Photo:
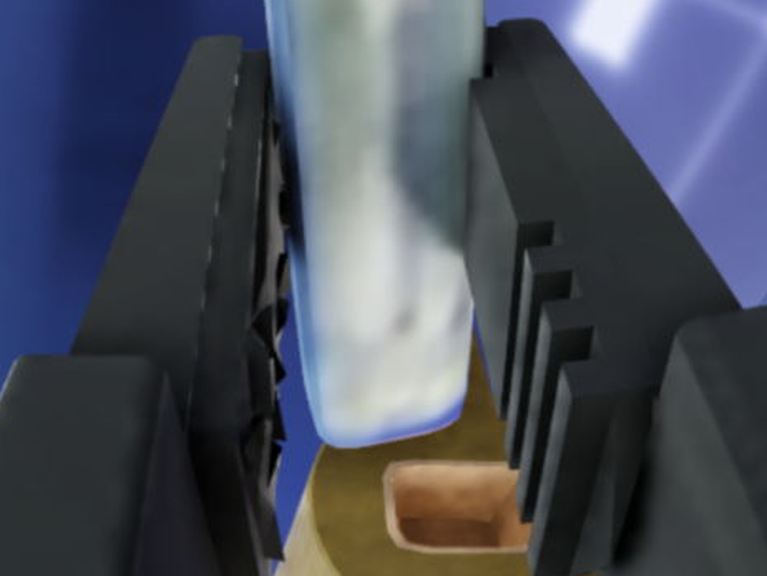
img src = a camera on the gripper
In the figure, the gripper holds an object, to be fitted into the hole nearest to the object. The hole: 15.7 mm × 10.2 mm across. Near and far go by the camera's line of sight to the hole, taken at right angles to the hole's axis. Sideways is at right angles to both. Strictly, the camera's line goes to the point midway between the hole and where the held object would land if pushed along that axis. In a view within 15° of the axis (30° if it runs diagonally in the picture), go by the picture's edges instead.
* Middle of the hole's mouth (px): [468, 505]
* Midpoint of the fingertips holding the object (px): [373, 121]
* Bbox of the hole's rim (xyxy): [390, 463, 547, 546]
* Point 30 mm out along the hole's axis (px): [578, 312]
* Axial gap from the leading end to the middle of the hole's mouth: 9 mm
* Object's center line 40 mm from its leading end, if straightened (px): [516, 64]
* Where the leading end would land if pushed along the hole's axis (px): [365, 463]

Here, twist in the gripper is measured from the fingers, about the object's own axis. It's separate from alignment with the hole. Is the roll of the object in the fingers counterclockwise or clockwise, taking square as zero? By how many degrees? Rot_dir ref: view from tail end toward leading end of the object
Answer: Counterclockwise, 9.4°

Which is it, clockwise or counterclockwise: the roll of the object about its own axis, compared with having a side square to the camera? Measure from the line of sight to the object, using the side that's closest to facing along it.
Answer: Counterclockwise

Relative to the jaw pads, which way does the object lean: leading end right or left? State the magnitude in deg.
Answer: Right, 0.2°

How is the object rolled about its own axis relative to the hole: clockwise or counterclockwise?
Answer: Counterclockwise

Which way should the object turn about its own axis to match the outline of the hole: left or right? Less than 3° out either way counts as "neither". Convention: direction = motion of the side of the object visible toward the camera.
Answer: Left

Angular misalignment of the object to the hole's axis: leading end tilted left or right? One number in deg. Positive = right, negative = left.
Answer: 14.1

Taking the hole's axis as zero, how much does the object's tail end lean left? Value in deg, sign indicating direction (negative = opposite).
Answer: 14.1
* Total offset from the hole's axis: 12 mm
